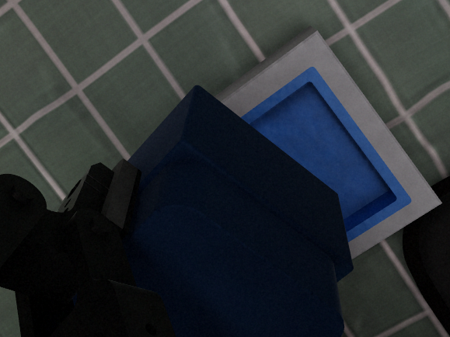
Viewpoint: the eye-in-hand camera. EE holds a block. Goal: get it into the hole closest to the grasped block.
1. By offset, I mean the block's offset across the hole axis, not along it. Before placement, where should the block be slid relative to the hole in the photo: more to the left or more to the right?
It should be slid more to the right.
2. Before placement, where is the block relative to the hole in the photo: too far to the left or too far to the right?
It's too far to the left.
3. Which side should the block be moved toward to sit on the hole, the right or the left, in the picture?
right
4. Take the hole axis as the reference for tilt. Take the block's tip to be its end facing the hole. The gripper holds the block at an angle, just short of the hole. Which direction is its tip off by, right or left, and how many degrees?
Right, 3 degrees
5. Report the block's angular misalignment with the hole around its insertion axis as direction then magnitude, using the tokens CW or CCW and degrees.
CCW 12
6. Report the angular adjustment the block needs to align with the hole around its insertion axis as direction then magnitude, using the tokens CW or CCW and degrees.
CW 12
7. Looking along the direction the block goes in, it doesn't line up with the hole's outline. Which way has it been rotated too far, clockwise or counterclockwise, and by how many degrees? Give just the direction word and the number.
counterclockwise 12
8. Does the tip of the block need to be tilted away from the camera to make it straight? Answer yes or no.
yes
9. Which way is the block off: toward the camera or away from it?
Toward the camera, 13.0 mm.
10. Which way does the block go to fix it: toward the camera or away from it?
Away from the camera, 13.0 mm.
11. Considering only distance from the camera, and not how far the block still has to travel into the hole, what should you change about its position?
Move it farther from the camera
